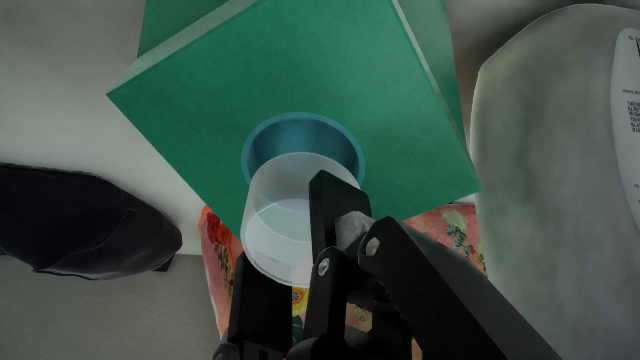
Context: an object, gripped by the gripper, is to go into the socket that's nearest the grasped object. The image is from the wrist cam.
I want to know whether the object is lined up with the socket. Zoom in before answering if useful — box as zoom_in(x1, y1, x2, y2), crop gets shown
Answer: zoom_in(210, 80, 420, 290)
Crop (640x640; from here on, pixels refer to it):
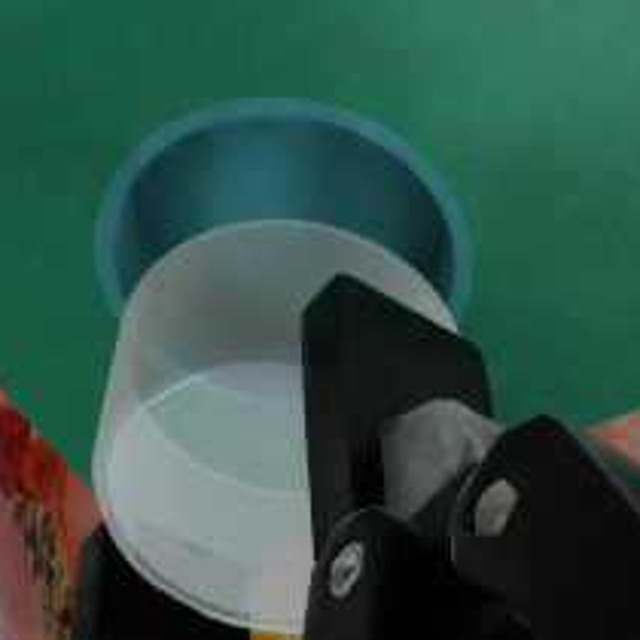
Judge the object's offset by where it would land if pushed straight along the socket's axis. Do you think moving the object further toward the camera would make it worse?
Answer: No
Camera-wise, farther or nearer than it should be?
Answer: Farther
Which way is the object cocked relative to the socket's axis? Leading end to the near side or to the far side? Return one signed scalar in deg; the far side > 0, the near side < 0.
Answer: +1
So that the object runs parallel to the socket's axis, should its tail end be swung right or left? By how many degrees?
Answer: Right, 1°
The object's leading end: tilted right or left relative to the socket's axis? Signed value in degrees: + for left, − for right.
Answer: -1
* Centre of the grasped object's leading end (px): (291, 366)
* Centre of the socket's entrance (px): (283, 267)
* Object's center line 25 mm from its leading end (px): (273, 498)
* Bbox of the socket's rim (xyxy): [112, 114, 454, 398]
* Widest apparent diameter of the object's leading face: 347 px
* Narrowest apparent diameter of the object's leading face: 275 px
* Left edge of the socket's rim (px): (109, 247)
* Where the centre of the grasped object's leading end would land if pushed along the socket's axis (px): (298, 295)
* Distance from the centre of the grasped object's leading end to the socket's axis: 5.3 mm
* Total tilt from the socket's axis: 2°
